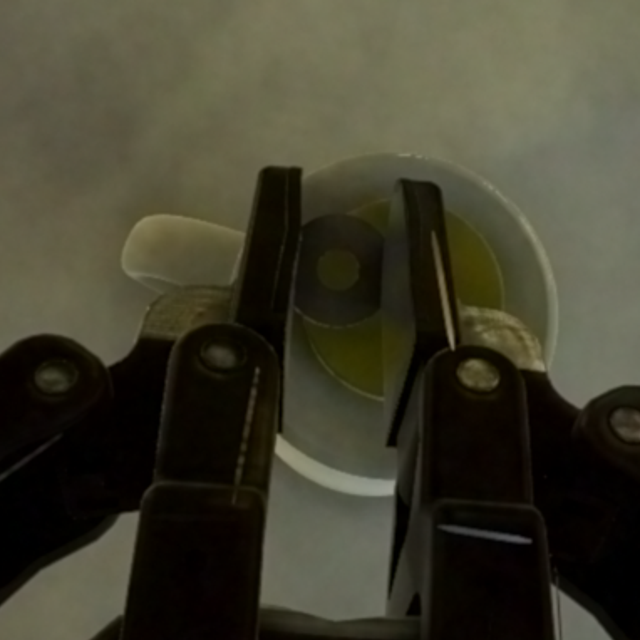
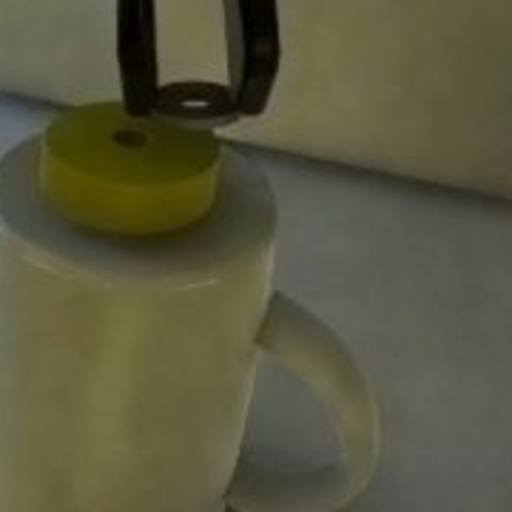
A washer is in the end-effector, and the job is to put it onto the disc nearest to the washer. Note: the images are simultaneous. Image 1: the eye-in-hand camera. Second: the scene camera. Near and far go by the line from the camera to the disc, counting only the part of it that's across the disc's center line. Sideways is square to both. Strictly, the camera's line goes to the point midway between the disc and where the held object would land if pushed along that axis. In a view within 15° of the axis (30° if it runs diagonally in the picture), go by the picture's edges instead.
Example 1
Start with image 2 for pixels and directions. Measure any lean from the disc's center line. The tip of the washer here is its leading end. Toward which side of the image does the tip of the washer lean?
Right

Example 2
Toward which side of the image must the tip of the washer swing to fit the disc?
Left

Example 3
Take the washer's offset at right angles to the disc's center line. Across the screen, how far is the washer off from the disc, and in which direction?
11.8 mm to the right

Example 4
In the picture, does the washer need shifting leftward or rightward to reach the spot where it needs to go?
It needs shifting leftward.

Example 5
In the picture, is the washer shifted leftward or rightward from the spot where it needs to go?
It's shifted rightward.

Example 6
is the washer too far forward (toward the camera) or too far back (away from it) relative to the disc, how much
too far forward, 1.5 mm

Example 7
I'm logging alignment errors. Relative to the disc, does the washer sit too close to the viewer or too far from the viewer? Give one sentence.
It sits too close to the viewer.

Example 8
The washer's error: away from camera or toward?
Toward the camera.
